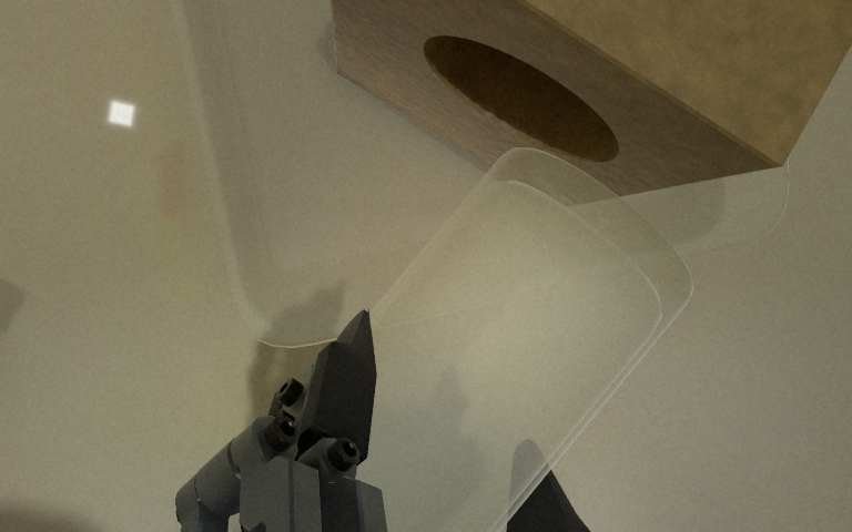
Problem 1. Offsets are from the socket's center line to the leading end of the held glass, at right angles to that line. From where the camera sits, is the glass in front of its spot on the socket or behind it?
in front
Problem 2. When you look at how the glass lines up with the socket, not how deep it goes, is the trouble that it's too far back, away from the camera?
No
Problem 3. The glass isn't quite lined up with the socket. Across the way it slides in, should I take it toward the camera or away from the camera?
away
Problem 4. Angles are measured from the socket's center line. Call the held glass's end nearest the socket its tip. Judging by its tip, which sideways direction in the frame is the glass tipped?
Right
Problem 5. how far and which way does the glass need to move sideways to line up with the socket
36.3 mm left
